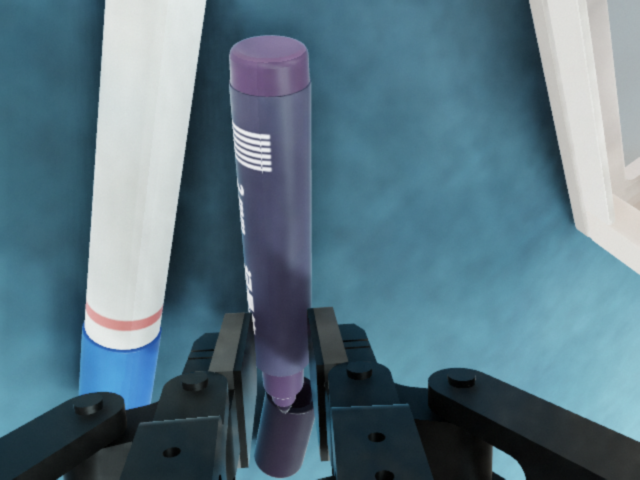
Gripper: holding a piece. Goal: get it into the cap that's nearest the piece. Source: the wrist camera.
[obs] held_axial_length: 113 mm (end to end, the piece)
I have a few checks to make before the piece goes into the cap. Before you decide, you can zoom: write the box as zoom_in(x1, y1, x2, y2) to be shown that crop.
zoom_in(190, 320, 350, 480)
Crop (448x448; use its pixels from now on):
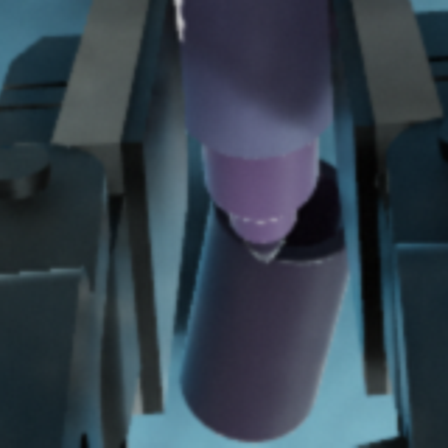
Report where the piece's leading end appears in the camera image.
[265, 256]
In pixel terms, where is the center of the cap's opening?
[289, 202]
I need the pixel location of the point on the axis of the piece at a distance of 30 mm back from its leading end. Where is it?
[256, 65]
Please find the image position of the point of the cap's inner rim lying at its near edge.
[280, 243]
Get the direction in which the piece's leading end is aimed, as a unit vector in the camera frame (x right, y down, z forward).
[-0.01, 0.80, 0.60]
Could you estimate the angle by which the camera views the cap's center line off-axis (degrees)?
45°
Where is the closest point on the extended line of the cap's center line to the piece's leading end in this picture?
[290, 197]
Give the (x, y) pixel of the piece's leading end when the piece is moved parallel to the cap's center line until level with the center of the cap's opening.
[263, 261]
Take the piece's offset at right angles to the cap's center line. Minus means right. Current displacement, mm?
1 mm
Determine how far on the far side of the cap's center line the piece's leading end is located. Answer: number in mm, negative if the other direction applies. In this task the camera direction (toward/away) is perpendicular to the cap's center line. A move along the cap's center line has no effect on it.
-10
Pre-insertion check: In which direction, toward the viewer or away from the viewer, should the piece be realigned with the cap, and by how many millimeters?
Away from the viewer, 10 mm
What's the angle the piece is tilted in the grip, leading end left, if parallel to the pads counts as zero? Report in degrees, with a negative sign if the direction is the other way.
1
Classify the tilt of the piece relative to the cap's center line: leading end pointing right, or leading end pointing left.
right
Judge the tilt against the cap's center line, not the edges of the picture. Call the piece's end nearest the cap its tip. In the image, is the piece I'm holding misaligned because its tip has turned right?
Yes
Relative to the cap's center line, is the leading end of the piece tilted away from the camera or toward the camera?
away
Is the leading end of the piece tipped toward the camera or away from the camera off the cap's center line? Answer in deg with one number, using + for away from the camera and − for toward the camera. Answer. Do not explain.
7
